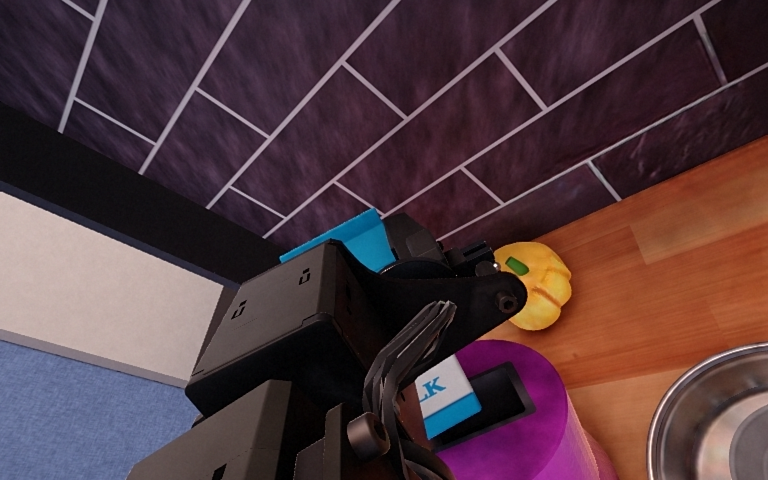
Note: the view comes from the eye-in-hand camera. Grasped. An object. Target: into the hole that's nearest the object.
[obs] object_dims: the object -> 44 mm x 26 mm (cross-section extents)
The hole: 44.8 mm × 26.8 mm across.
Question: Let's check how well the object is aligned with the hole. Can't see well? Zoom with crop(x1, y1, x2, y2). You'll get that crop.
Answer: crop(210, 130, 560, 480)
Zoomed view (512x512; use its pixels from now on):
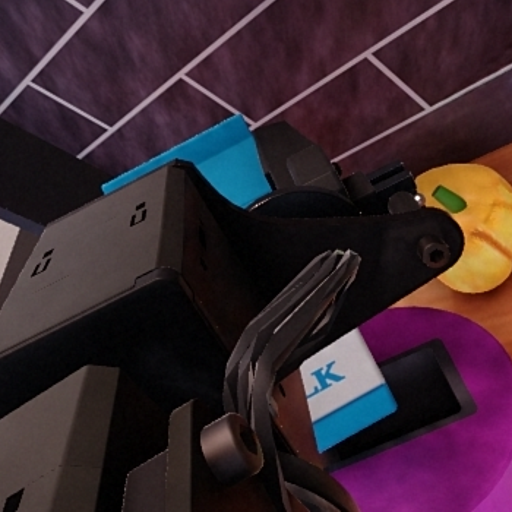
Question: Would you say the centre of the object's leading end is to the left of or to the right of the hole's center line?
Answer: left
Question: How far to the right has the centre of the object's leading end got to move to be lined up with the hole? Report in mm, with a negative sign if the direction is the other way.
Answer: 17.2
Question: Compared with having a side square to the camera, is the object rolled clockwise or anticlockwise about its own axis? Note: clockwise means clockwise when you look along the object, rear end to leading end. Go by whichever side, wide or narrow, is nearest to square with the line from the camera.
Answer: clockwise
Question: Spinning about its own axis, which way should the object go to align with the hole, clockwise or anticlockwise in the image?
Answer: It should go clockwise.
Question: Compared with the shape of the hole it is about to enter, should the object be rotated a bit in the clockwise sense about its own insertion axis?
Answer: Yes
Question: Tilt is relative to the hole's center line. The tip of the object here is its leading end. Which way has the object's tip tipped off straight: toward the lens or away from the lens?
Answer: Toward the lens, by 10°.
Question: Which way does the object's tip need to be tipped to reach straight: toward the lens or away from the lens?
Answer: Away from the lens, by 10°.
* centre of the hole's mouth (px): [377, 404]
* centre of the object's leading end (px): [321, 421]
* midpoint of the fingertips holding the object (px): [213, 210]
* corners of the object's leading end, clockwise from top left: [252, 431], [371, 365], [401, 410], [263, 487]
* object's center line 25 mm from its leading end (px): [284, 354]
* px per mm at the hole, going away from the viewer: 2.6
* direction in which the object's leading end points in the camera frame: [0.46, 0.87, 0.18]
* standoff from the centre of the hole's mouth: 5.0 mm
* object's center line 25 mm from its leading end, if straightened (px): [285, 364]
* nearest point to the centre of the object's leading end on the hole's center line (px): [371, 393]
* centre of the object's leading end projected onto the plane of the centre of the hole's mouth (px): [328, 432]
